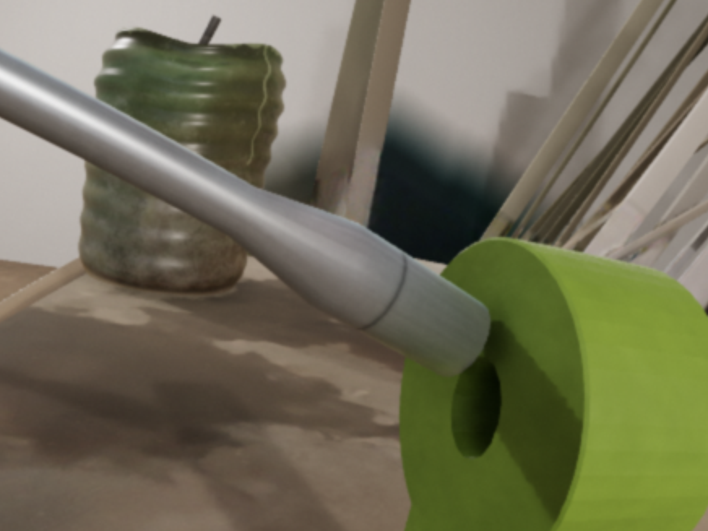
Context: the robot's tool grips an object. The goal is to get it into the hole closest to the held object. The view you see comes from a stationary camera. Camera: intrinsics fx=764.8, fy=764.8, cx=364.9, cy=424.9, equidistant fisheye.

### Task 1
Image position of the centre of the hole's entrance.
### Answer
[474, 407]
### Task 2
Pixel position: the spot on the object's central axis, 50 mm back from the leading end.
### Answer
[225, 212]
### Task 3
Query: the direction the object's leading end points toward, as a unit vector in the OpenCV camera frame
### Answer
[0.75, 0.31, 0.58]
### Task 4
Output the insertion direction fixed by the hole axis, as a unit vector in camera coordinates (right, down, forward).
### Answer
[0.91, 0.04, 0.41]
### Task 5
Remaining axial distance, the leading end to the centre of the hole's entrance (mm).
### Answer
5.0 mm
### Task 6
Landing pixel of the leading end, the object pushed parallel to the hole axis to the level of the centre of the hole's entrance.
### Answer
[484, 341]
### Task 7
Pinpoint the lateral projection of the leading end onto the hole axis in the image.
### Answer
[451, 406]
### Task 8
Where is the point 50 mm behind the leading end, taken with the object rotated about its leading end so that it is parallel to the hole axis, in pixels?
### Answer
[183, 314]
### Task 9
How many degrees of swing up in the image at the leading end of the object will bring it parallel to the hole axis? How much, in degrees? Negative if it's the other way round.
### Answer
17
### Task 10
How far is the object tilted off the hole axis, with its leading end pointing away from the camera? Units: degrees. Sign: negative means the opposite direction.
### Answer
12
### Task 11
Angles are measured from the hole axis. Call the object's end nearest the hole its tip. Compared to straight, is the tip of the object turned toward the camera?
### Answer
No
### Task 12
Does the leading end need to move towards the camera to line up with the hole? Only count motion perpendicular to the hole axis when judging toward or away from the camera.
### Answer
no
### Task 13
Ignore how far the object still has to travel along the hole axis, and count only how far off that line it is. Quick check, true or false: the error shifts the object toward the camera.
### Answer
True
